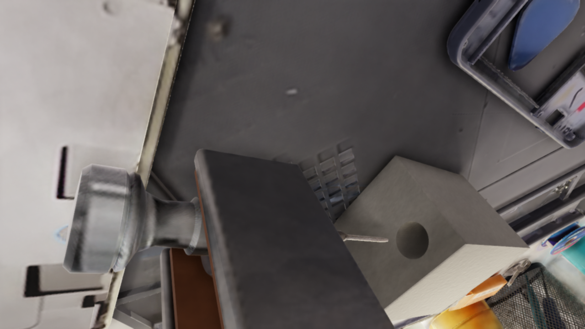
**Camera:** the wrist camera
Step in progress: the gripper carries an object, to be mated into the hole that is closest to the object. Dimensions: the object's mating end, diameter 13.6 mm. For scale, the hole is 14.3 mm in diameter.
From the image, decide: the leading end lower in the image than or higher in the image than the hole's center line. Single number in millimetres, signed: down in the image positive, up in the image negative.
0.6

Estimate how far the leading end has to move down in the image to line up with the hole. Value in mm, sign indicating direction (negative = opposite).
-0.6

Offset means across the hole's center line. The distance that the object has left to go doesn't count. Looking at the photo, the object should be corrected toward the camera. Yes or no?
No

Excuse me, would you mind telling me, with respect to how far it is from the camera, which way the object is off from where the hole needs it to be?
Too near the camera

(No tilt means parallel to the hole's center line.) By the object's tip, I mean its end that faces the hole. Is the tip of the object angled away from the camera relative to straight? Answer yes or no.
no

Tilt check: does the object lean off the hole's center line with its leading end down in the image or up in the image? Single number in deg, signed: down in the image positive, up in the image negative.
1

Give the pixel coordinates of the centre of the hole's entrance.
(411, 240)

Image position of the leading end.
(387, 240)

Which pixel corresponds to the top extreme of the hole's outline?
(411, 221)

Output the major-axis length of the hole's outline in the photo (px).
38 px

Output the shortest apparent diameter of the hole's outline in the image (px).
32 px

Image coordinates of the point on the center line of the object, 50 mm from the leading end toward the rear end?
(255, 229)

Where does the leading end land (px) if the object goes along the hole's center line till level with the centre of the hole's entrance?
(422, 242)
